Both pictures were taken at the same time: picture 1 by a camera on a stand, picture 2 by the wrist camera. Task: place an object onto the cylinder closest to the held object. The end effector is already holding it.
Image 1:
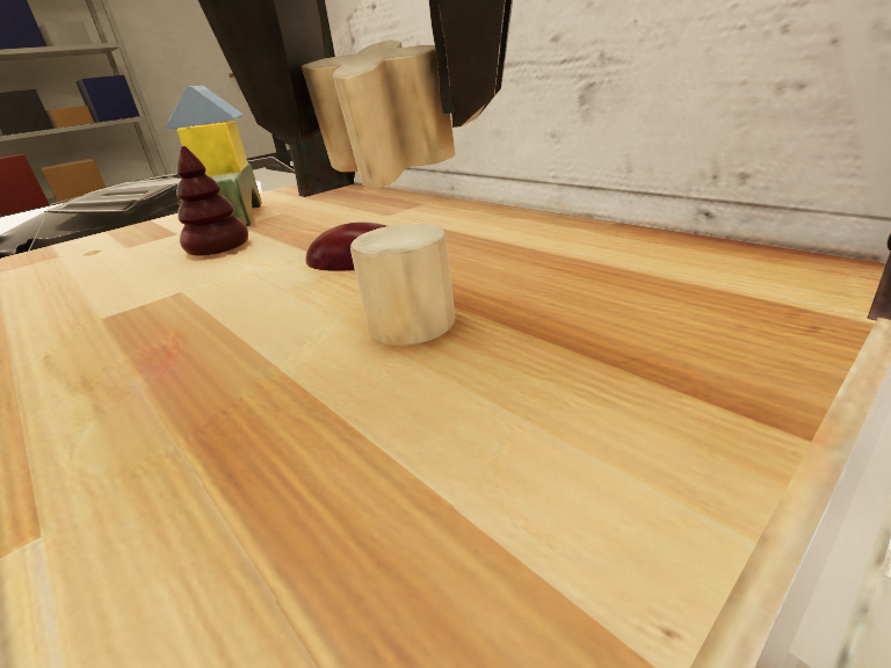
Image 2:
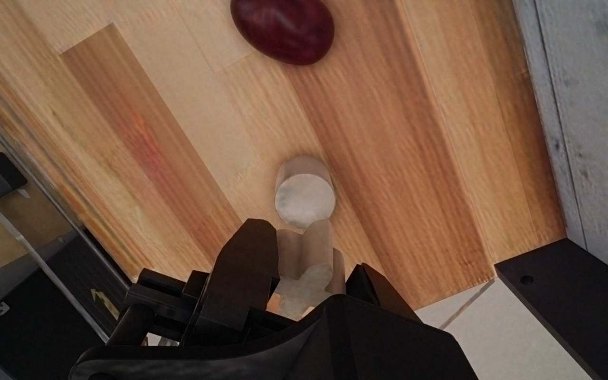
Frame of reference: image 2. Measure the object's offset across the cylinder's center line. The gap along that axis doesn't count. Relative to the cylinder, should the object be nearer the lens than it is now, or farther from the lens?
Nearer
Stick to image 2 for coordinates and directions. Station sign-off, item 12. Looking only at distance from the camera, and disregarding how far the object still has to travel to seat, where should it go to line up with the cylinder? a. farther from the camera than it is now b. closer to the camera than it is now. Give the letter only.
b
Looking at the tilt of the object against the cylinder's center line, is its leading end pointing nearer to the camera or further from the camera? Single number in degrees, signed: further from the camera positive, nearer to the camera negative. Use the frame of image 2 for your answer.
-10
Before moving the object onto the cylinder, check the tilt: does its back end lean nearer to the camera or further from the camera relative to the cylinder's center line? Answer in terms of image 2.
Further
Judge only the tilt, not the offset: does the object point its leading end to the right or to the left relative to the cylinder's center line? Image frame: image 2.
Right
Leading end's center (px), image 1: [392, 161]
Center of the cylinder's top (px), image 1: [397, 237]
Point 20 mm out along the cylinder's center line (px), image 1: [386, 168]
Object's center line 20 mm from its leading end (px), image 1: [373, 77]
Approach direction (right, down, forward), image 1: [0.11, 0.87, 0.48]
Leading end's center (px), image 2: [307, 246]
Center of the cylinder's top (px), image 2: [305, 202]
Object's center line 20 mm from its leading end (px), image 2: [304, 284]
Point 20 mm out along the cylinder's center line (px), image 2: [306, 221]
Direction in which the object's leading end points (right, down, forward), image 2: [0.06, -0.53, 0.84]
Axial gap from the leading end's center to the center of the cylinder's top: 23.1 mm
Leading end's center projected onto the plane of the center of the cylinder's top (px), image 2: [305, 221]
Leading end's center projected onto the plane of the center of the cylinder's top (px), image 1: [405, 246]
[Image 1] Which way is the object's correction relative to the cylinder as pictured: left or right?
Left
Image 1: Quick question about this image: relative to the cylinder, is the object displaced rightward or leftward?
It's displaced rightward.
